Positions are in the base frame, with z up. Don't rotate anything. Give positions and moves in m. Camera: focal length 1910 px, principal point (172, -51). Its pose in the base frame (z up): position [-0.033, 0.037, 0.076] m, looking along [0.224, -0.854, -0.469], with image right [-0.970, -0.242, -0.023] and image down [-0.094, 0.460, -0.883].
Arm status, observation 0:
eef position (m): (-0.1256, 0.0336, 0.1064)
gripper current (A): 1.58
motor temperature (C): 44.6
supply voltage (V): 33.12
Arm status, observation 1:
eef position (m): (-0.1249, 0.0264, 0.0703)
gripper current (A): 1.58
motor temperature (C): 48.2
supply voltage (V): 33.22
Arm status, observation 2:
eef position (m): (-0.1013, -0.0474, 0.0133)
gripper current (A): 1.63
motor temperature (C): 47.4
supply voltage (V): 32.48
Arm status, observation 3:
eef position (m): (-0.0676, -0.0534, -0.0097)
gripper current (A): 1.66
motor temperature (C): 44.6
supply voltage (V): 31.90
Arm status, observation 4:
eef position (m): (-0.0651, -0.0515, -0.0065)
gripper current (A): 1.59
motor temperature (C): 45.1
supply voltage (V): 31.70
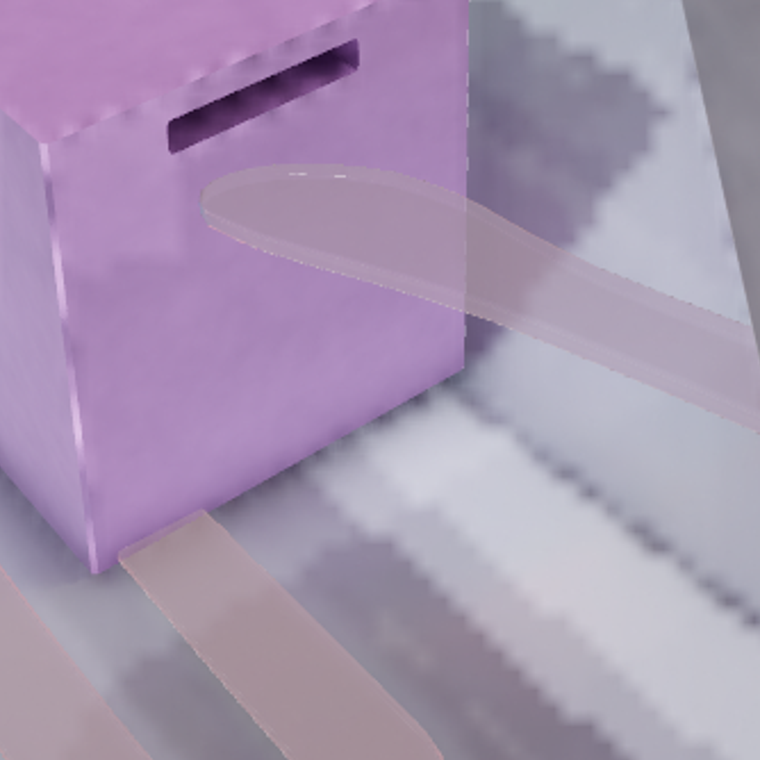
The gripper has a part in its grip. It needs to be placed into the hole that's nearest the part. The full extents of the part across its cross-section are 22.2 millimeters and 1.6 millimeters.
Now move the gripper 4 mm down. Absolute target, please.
(-0.0651, -0.0515, -0.0105)

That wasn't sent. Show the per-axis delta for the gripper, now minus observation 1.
(0.0598, -0.0779, -0.0768)

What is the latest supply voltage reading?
31.70 V
